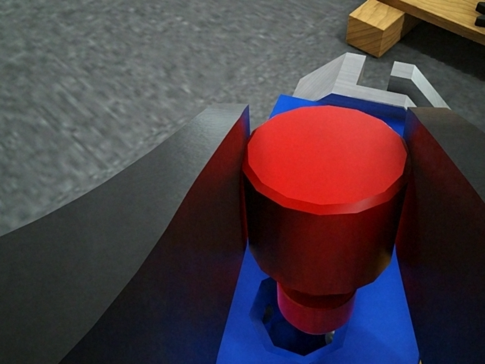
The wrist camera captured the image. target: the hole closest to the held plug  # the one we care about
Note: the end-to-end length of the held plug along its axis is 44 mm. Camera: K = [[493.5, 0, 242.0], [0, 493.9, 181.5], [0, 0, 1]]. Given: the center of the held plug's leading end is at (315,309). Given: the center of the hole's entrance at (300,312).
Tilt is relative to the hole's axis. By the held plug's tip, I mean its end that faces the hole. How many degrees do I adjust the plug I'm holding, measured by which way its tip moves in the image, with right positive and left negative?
-2°
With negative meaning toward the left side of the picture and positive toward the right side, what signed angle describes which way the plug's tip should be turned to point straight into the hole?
-2°
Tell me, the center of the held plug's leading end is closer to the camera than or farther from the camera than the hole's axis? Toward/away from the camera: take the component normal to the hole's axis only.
Closer
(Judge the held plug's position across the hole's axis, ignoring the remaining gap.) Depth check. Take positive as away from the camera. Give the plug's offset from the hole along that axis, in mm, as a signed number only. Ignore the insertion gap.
-2
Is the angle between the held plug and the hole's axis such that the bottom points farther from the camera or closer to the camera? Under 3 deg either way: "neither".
Closer
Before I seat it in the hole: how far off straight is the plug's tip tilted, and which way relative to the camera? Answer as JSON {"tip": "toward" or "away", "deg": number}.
{"tip": "toward", "deg": 10}
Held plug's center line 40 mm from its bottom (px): (323,168)
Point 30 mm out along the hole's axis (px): (305,246)
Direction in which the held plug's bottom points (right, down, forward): [0.06, 0.74, 0.67]
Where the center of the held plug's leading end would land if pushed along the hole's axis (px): (313,322)
